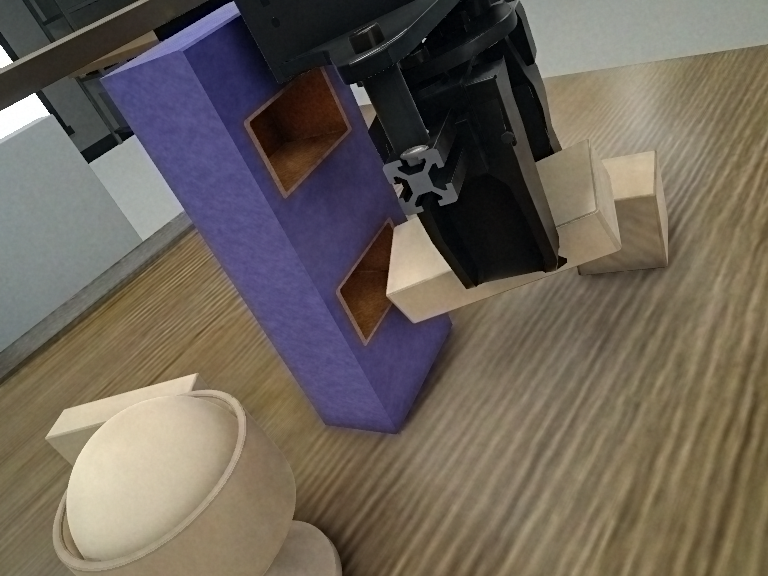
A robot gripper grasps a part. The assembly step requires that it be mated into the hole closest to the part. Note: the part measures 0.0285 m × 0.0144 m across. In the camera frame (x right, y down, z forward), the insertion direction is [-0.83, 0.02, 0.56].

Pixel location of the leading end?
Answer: [402, 274]

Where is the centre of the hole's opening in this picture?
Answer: [378, 279]

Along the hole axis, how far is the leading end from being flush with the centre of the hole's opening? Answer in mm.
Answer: 10 mm

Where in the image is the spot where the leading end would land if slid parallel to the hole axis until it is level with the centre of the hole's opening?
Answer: [374, 275]

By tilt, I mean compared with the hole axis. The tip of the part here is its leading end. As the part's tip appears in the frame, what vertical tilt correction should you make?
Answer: Tip tilted up

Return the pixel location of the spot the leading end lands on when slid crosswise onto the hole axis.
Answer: [406, 278]

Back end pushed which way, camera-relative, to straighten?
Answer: Toward the camera.

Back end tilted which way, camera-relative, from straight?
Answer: Away from the camera.

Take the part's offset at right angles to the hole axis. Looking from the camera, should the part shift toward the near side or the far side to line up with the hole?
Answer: Far side

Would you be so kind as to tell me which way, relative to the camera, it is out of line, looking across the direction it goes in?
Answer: Toward the camera

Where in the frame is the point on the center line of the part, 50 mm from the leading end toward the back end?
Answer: [564, 208]

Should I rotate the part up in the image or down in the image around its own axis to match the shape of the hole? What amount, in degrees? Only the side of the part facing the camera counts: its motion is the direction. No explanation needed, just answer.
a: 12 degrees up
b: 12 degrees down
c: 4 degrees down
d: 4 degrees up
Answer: a

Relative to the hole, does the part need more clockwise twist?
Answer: Yes.

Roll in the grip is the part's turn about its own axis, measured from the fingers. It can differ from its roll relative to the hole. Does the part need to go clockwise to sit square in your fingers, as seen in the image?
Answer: Yes

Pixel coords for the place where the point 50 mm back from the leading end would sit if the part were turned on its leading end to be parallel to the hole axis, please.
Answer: [573, 267]

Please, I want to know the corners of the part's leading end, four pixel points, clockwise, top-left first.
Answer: [393, 225], [419, 254], [412, 325], [383, 296]
